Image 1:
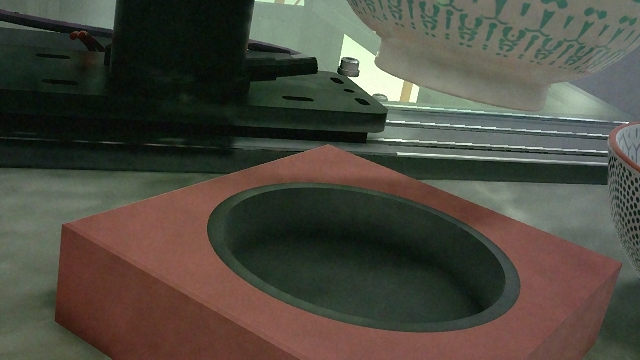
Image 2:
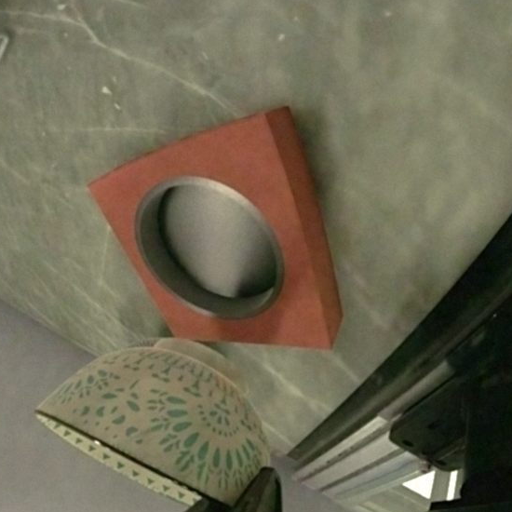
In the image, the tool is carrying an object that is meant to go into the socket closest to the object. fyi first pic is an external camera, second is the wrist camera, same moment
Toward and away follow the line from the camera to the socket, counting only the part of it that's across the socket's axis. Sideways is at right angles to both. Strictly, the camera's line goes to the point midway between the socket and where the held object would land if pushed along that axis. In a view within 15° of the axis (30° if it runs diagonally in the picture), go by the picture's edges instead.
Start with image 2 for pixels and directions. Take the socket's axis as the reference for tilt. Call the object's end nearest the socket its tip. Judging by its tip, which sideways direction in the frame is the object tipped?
Left
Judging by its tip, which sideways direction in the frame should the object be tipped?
Right
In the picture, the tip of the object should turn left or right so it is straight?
right
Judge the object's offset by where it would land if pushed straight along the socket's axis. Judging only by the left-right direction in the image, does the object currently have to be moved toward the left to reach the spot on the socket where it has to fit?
Yes
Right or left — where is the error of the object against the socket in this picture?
Right
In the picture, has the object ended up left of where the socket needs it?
No
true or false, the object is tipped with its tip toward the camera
true
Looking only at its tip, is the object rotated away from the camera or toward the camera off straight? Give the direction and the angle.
Toward the camera, 4°
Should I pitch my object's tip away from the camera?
Yes.
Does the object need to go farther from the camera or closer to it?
Closer to the camera, by 24.5 mm.
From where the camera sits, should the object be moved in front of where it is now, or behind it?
in front
